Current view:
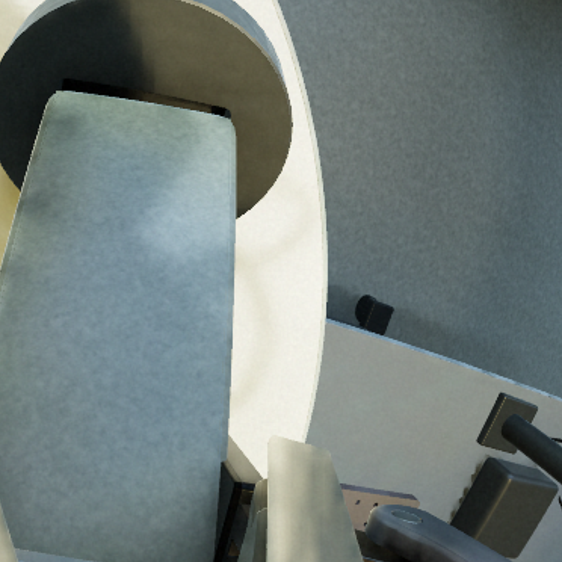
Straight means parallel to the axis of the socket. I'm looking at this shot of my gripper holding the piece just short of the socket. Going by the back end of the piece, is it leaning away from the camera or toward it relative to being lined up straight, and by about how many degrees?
Away from the camera, 8°
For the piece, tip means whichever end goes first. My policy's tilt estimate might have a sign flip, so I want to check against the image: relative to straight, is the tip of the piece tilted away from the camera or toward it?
The tip is tilted toward the camera.
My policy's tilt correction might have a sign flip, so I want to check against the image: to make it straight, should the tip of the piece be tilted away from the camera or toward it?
The tip should be tilted away from the camera.
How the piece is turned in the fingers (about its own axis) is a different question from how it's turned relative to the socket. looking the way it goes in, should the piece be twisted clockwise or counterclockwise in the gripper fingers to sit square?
clockwise
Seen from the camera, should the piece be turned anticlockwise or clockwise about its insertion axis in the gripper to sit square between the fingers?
Clockwise
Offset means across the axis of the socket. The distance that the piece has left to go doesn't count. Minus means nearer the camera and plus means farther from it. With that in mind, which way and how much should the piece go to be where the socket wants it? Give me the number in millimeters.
+7.8 mm
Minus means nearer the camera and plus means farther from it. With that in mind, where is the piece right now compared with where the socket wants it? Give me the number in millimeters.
-7.8 mm
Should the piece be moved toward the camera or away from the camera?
away from the camera
